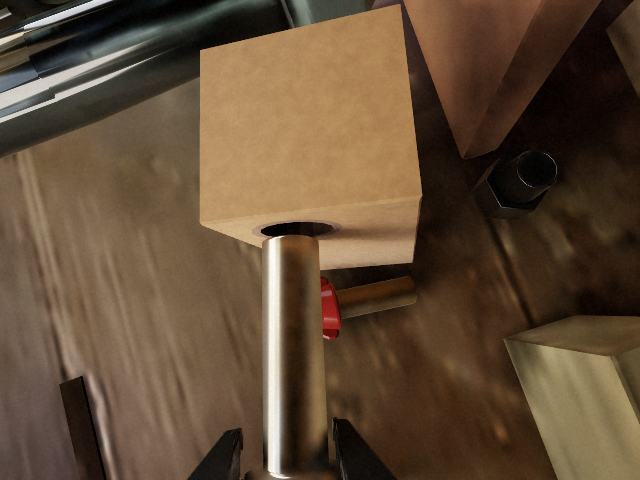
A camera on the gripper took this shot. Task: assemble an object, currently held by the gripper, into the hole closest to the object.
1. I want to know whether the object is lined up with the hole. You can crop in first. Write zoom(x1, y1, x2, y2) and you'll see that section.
zoom(80, 170, 390, 480)
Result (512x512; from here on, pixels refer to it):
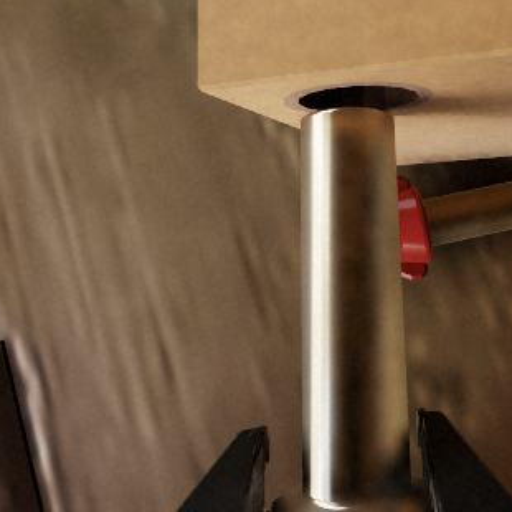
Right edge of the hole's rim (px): (419, 97)
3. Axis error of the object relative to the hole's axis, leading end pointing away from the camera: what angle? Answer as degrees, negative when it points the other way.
+4
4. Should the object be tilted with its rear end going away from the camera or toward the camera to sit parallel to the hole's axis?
Away
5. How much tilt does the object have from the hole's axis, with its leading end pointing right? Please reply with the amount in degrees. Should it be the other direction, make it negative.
+1
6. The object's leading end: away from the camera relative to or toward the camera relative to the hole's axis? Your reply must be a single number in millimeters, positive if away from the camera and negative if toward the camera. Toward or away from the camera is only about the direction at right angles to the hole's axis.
+2.6
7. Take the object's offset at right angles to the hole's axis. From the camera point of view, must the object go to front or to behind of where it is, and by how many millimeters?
To front, 2.6 mm
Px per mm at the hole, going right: 8.1
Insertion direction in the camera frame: [-0.06, -0.98, 0.18]
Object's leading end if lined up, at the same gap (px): (359, 113)
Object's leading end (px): (347, 118)
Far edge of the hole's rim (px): (359, 111)
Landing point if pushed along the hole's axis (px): (346, 104)
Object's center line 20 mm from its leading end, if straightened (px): (354, 279)
